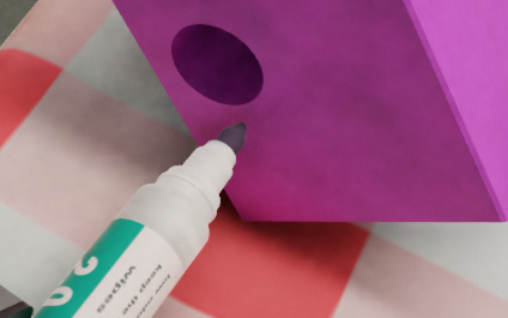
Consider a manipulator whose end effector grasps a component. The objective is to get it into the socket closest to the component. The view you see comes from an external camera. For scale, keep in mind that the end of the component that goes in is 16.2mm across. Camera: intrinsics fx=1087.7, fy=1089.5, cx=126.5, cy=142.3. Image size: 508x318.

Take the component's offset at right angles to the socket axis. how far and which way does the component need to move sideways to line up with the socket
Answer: 11.1 mm left

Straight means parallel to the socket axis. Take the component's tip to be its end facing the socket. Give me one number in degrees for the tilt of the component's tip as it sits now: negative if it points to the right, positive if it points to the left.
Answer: -3°

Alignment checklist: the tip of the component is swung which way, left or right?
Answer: right

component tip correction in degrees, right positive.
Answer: -3

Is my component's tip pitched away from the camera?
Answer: No.

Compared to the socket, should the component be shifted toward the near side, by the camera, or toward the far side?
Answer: Toward the near side, 6.5 mm.
